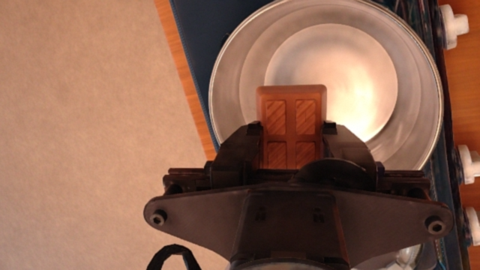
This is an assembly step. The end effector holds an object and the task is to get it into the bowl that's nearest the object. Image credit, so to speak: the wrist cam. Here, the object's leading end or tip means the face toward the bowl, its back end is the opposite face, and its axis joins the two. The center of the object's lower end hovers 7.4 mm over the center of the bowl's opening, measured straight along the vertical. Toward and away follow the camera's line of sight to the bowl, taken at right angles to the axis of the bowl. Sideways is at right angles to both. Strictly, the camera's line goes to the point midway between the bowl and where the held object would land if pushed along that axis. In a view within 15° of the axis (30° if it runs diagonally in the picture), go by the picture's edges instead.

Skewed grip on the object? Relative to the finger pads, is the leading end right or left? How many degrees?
0°

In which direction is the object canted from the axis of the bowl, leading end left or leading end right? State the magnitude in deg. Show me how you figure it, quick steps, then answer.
Leading end at x=291, y=149
10 mm back along its center line: x=291, y=156
If it were straight, that would be at x=286, y=157
The difference has a component of 3.5 px right
At about 2.04 px/mm, that's 3.5 / 2.04 = 1.7 mm
Its back end leans asin(1.7 / 10) = 10° that way, so its leading end points left
Answer: Left, 10°

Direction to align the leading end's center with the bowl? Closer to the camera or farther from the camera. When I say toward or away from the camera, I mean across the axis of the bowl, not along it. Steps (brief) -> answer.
Leading end at x=291, y=149, bowl at x=312, y=114
Gap along the axis ≈ 7.4 mm
Pushed straight in, it lands at x=294, y=144
Its miss has a component of 34.8 px farther from the camera
Scale that way ≈ 1.76 px/mm
Offset = 34.8 / 1.76 = 19.8 mm
Answer: Closer

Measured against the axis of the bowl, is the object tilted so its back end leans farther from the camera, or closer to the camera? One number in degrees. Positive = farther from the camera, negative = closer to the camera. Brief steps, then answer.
Leading end at x=291, y=149
10 mm back along its center line: x=291, y=156
If it were straight, that would be at x=286, y=157
The difference has a component of 2.8 px closer to the camera
At about 1.78 px/mm, that's 2.8 / 1.78 = 1.6 mm
Its back end leans asin(1.6 / 10) = 9° that way, so its leading end points farther from the camera
Answer: -9
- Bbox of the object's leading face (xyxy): [255, 83, 327, 208]
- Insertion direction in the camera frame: [0.36, -0.35, 0.87]
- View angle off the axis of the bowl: 20°
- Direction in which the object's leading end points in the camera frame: [0.14, -0.31, 0.94]
